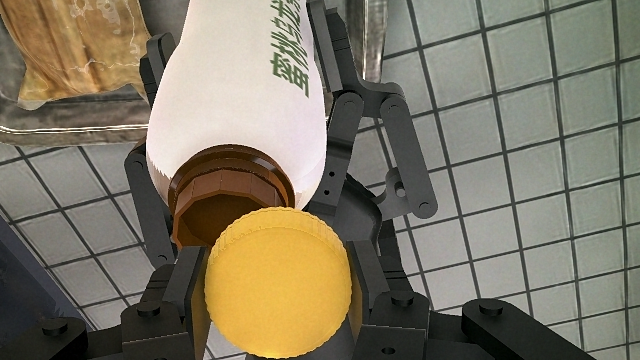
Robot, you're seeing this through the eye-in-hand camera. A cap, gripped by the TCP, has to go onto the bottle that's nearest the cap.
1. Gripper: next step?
Swing the cap's tail end 22° away from the viewer, pivoting on its leading end. Shift the cap 15.3 mm to the left and 4.0 mm away from the viewer. Then guide it straight on.
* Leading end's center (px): [278, 274]
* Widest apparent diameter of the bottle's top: 111 px
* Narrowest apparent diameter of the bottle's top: 82 px
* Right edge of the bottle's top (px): [284, 237]
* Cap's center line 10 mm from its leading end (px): [278, 289]
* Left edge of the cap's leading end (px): [207, 269]
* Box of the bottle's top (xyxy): [172, 190, 283, 273]
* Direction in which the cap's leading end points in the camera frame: [-0.05, -0.27, 0.96]
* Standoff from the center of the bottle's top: 19.7 mm
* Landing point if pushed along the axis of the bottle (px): [279, 227]
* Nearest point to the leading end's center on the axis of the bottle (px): [223, 281]
